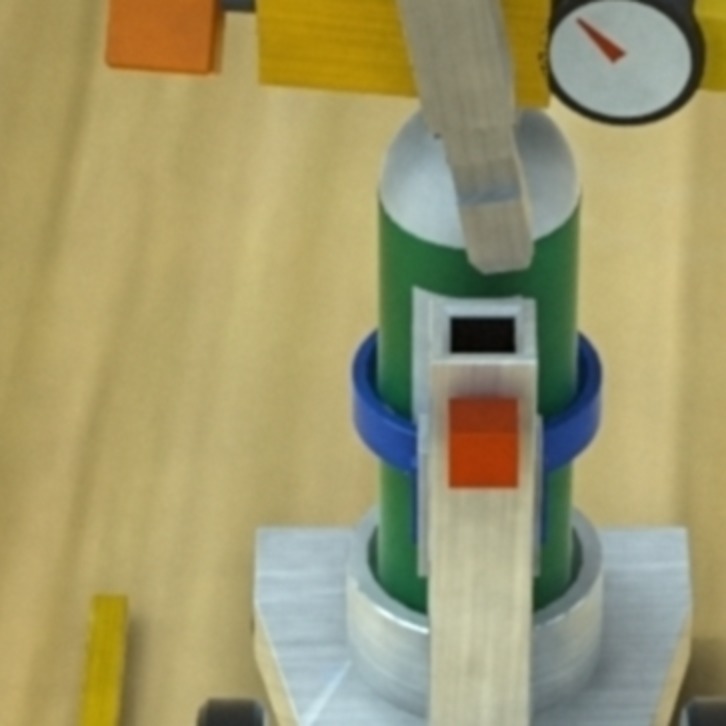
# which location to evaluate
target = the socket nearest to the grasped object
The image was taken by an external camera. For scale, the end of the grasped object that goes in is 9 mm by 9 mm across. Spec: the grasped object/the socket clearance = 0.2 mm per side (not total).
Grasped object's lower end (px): (504, 256)
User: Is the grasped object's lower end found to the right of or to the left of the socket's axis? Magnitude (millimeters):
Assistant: Right, 3 mm
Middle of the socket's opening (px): (482, 329)
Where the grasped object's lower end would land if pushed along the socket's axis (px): (503, 320)
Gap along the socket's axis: 11 mm
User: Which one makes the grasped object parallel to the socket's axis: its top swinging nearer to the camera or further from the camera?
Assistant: Further
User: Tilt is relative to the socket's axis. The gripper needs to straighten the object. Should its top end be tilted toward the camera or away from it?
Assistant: away
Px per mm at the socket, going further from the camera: 4.3
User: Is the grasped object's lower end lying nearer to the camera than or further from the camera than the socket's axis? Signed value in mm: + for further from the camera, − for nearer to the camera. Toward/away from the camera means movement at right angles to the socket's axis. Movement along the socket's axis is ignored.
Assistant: 2
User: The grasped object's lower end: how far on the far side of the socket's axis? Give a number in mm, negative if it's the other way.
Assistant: 2
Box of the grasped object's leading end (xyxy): [478, 234, 531, 278]
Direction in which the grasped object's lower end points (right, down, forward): [0.17, 0.64, 0.75]
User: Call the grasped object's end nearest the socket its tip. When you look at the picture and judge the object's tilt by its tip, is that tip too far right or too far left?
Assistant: The tip is too far right.
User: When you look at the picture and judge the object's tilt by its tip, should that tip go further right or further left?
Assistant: The tip should go further left.
